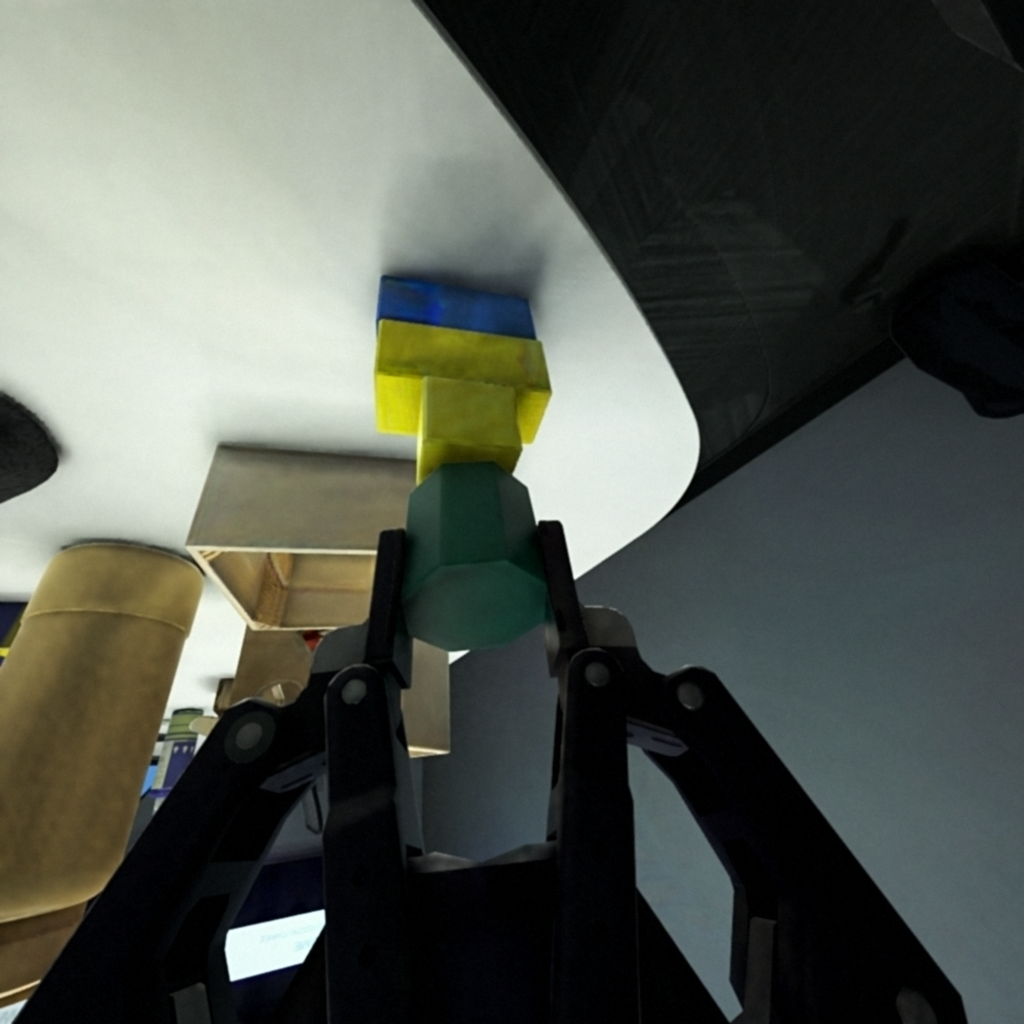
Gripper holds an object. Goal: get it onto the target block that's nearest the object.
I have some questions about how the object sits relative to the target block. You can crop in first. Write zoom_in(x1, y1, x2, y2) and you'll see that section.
zoom_in(360, 380, 660, 680)
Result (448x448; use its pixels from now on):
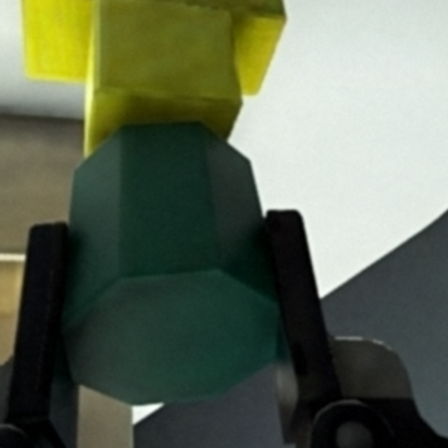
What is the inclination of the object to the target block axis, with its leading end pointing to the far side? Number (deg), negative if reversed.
+17
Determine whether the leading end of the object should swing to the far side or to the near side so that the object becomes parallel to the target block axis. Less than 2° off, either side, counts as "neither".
near side
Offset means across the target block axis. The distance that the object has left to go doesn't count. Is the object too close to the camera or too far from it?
Too far
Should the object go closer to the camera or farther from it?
Closer
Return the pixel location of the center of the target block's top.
(159, 141)
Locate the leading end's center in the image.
(163, 192)
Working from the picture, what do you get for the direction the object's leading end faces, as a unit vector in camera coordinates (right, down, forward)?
[-0.11, -0.66, 0.75]
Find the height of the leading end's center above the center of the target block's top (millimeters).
8.8 mm
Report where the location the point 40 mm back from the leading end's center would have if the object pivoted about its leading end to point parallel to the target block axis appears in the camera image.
(173, 375)
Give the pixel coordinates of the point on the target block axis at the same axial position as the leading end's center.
(161, 175)
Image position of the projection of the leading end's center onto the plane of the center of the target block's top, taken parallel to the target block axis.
(162, 159)
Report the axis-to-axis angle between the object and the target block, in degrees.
17°
